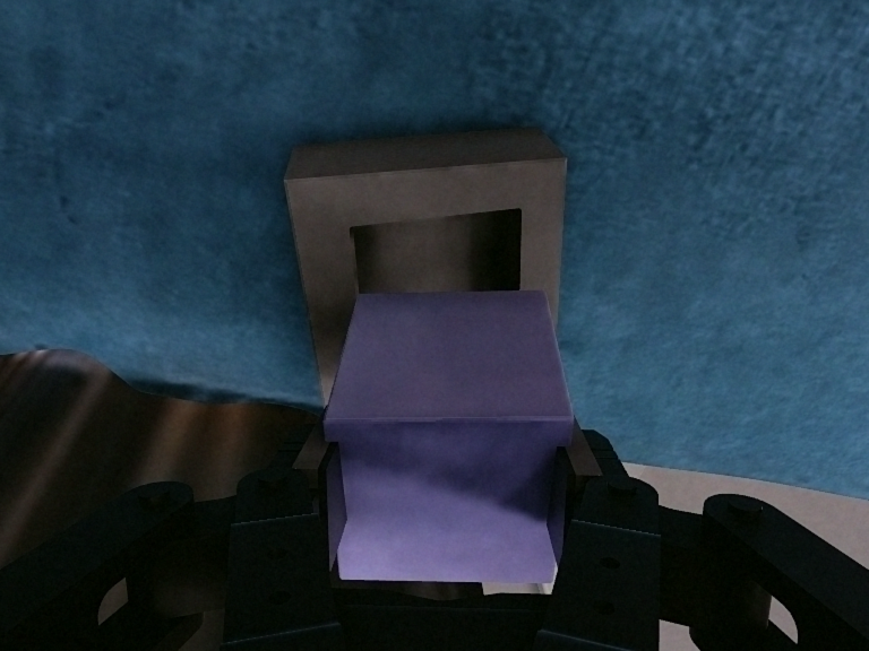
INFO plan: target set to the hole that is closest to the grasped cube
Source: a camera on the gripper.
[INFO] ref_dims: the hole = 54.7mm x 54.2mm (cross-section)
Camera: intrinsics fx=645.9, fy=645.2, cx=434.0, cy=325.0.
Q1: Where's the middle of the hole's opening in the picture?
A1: (437, 294)

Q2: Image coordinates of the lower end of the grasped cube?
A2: (449, 367)

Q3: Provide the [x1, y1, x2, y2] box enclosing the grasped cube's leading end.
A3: [353, 288, 546, 436]

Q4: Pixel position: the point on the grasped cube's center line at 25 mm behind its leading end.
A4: (447, 425)

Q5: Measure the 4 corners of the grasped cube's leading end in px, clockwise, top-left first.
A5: (353, 288), (546, 289), (533, 436), (366, 434)

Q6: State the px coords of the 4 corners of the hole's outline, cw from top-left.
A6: (344, 223), (521, 208), (518, 355), (363, 371)

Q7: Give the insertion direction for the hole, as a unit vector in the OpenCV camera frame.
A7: [-0.10, -0.52, 0.85]

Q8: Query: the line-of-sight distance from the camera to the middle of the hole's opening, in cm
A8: 21.0 cm

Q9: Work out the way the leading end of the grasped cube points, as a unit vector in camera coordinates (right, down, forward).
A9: [0.04, -0.53, 0.84]

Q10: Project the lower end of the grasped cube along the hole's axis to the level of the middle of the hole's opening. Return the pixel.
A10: (437, 310)

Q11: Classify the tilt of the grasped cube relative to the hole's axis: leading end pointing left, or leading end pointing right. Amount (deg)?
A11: 8° right

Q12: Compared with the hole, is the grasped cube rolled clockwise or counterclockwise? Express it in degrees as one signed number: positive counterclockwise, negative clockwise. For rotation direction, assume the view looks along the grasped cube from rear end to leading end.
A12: -2

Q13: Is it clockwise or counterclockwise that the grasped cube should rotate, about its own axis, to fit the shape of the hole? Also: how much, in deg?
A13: 2° counterclockwise

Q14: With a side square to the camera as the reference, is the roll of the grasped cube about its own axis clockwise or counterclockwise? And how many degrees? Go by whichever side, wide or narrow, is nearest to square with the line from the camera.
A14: 2° counterclockwise

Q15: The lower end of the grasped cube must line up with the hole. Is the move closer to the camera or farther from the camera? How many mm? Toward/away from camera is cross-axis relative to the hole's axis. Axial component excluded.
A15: 5.8 mm closer

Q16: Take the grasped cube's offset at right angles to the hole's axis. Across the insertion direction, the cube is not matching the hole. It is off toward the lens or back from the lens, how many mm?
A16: Back from the lens, 5.8 mm.

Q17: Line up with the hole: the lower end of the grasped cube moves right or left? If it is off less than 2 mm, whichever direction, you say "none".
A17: none

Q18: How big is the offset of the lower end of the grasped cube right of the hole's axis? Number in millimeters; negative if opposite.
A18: -1.3
